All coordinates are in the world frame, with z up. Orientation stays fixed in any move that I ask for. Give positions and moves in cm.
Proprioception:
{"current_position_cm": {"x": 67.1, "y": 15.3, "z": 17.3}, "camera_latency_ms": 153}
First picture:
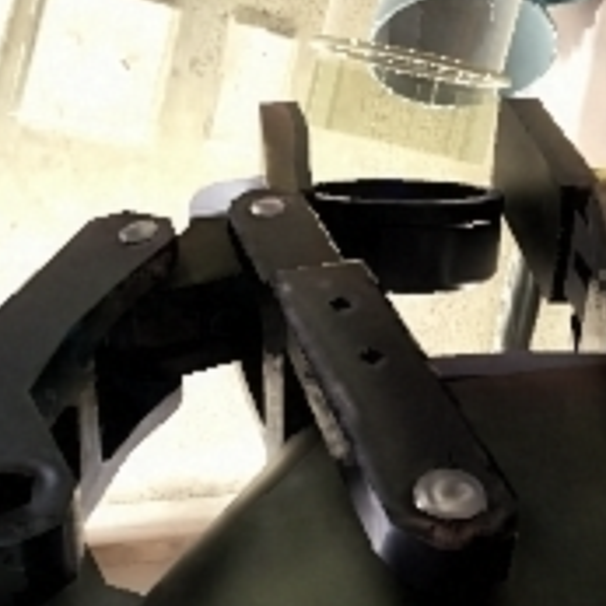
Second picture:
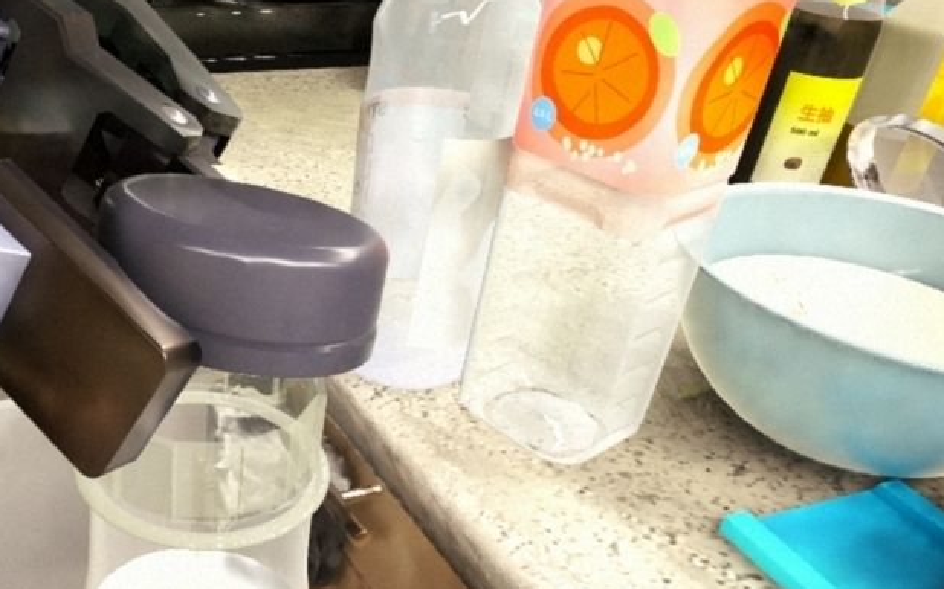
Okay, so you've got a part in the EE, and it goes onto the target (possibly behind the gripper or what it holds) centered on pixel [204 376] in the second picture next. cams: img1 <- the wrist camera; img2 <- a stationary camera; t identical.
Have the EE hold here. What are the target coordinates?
{"x": 67.1, "y": 15.3, "z": 17.3}
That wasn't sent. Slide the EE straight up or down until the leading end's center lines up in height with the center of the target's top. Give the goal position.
{"x": 67.1, "y": 15.3, "z": 16.5}
